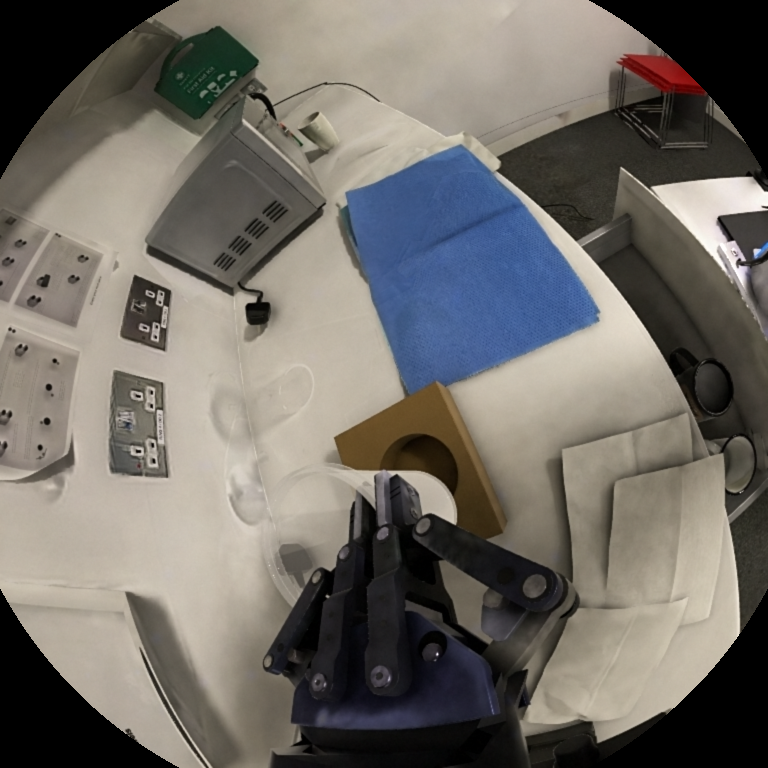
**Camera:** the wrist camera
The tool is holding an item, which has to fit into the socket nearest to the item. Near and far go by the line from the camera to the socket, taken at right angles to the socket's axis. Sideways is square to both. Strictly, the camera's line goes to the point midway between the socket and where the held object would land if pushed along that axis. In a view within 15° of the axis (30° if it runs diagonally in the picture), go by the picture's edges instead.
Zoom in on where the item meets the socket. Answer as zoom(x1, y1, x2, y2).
zoom(290, 370, 510, 590)
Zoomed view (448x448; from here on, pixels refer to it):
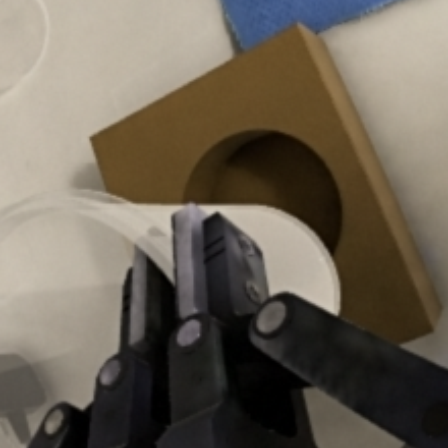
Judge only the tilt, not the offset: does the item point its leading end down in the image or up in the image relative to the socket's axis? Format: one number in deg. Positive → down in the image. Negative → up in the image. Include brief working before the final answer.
Leading end at (253, 292)
50 mm back along its center line: (200, 318)
If it were straight, that would be at (200, 316)
The difference has a component of 1.2 px down in the image
At about 2.64 px/mm, that's 1.2 / 2.64 = 0.5 mm
Its tail end leans asin(0.5 / 50) = 1° that way, so its leading end points up in the image
So: -1
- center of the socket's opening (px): (257, 215)
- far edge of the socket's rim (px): (185, 240)
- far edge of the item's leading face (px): (178, 313)
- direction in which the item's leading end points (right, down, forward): [0.47, 0.20, 0.86]
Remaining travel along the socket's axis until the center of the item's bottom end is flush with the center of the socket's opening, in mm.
Hard to tell at this size: about 21 to 52 mm. A closer look would help.
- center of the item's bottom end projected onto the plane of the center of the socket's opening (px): (275, 282)
